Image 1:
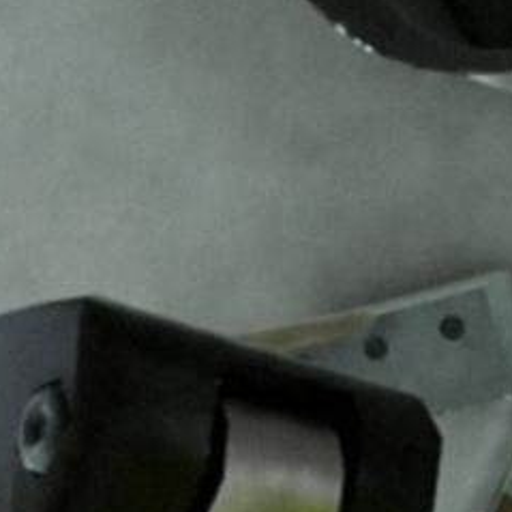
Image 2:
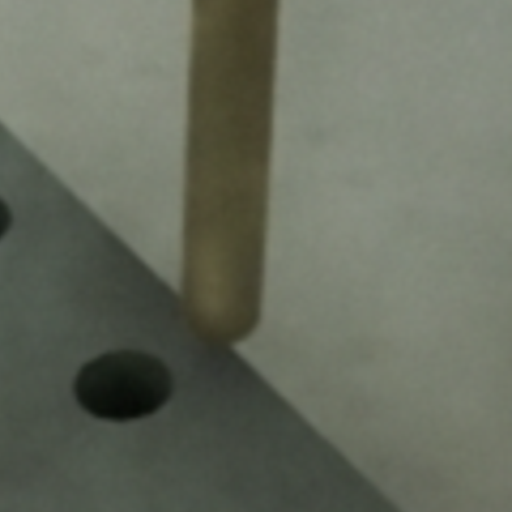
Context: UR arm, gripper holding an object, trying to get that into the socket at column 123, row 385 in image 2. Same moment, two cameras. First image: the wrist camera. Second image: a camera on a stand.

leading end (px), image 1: (365, 318)
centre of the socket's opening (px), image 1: (375, 347)
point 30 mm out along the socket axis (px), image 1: (345, 367)
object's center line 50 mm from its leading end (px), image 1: (295, 334)
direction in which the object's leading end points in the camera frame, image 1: [0.41, 0.10, 0.91]
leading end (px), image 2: (220, 328)
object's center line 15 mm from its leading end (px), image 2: (228, 151)
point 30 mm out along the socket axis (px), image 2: (108, 33)
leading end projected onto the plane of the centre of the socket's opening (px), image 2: (221, 335)
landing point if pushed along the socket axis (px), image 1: (366, 318)

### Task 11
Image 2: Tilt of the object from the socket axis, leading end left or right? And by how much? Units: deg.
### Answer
left, 3 degrees

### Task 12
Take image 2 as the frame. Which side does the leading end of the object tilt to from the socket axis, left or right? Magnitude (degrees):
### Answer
left, 3 degrees

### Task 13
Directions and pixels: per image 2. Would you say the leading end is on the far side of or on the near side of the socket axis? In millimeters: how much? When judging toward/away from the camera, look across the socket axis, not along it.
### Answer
far side, 4.7 mm

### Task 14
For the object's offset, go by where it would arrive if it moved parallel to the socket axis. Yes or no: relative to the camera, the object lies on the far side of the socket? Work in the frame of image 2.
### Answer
Yes

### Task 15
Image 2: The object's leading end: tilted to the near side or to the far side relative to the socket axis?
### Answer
near side

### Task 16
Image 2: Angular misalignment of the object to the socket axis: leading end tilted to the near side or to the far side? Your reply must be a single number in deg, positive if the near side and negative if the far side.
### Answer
5

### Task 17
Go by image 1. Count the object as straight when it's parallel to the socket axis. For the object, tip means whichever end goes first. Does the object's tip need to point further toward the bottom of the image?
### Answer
No

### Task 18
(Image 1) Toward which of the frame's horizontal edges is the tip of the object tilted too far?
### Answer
Toward the bottom edge
